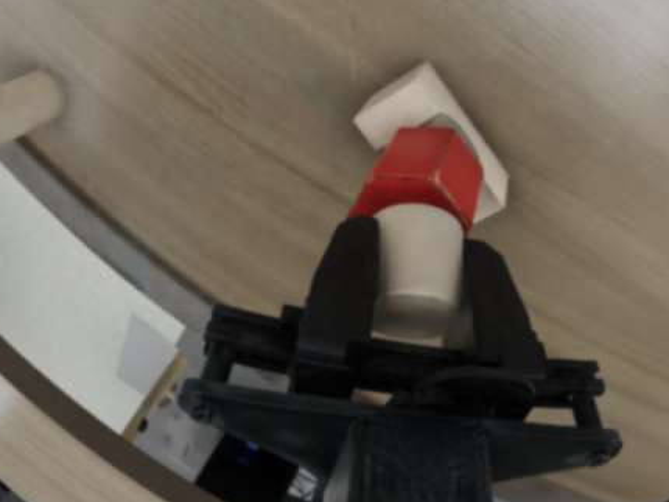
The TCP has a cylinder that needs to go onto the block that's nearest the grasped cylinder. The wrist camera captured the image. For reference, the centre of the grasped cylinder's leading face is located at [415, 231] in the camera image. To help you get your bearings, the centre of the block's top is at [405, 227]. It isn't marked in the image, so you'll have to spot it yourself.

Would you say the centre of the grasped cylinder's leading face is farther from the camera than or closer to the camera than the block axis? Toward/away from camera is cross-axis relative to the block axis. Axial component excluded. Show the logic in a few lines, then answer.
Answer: Leading end at [415, 231], block at [405, 227]
Gap along the axis ≈ 6.9 mm
Pushed straight on, it lands at [419, 219]
Its miss has a component of 11.6 px closer to the camera
Scale that way ≈ 2.54 px/mm
Offset = 11.6 / 2.54 = 4.6 mm
=> Closer

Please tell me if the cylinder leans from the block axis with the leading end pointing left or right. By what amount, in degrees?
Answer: Left, 13 deg

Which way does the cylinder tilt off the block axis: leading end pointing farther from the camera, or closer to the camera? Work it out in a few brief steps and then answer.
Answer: Leading end at [415, 231]
30 mm back along its center line: [409, 316]
If it were straight, that would be at [392, 291]
The difference has a component of 22.6 px farther from the camera
At about 2.66 px/mm, that's 22.6 / 2.66 = 8.5 mm
Its rear end leans asin(8.5 / 30) = 16° that way, so its leading end points closer to the camera
=> Closer

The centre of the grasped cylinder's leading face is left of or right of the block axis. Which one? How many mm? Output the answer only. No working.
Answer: Right, 3.3 mm
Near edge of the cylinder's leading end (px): [430, 203]
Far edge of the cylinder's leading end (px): [402, 255]
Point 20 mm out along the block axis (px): [391, 262]
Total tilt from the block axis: 21 deg
